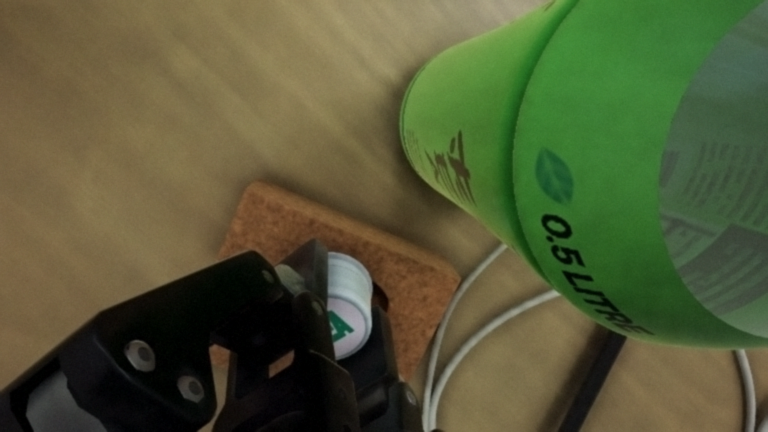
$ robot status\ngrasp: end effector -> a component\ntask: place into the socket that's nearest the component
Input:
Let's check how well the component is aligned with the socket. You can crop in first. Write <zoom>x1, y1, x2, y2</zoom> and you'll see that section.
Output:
<zoom>180, 130, 450, 400</zoom>
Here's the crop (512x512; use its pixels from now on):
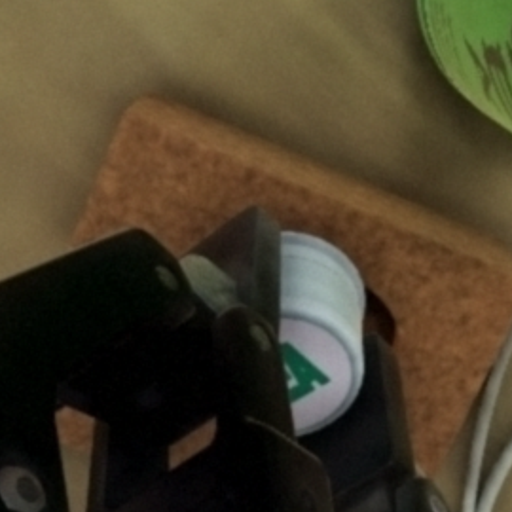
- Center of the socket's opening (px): [315, 354]
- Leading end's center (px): [283, 302]
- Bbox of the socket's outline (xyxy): [229, 272, 401, 432]
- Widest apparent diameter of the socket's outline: 173 px
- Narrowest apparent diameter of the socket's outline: 159 px
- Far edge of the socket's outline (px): [315, 432]
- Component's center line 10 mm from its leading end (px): [282, 331]
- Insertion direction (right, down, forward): [-0.09, -0.22, 0.97]
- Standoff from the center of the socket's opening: 15.7 mm
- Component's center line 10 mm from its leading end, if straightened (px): [282, 321]
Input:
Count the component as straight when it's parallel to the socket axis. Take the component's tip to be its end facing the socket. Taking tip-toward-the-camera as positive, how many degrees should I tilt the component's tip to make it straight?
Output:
-12.7 degrees
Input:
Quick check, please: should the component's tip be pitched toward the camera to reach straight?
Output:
No
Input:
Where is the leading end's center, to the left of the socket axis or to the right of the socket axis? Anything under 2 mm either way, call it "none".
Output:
Left
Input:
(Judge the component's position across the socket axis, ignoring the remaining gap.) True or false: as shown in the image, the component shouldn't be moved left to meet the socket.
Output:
True
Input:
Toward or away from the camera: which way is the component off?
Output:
Toward the camera
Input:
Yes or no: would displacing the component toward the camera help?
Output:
No
